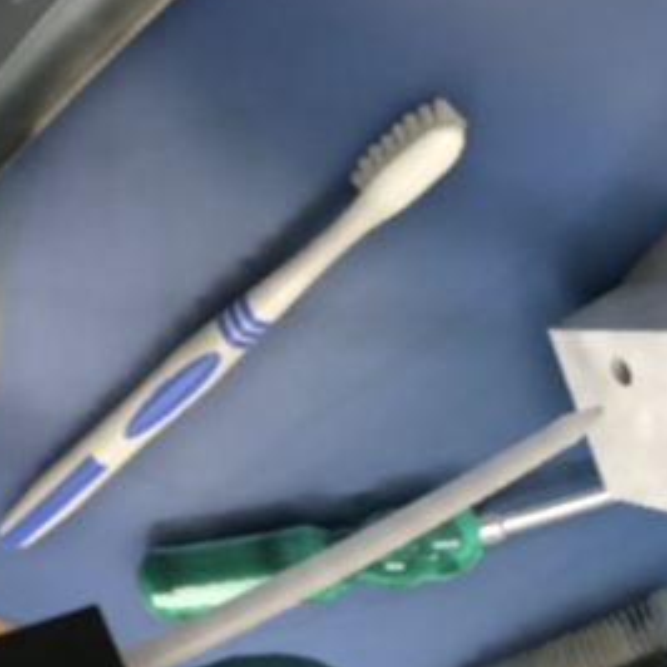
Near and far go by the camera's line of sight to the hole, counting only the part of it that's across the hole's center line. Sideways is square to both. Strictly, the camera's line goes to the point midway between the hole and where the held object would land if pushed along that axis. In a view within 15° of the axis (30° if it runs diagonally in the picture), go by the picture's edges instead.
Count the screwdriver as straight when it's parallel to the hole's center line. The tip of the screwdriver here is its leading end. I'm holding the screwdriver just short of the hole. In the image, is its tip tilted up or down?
Down

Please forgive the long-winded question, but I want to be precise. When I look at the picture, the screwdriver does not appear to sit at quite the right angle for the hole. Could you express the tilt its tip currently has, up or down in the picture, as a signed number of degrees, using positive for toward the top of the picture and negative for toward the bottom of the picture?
-2°

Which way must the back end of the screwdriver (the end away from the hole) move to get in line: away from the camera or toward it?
Away from the camera

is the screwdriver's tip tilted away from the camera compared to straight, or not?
yes

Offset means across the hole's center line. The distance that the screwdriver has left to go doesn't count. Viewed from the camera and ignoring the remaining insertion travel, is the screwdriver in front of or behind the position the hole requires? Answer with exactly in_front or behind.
behind

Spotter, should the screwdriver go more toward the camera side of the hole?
Yes

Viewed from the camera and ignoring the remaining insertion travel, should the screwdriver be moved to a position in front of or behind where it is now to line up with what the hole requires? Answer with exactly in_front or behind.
in_front

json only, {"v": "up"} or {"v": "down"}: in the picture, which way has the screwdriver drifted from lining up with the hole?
{"v": "down"}
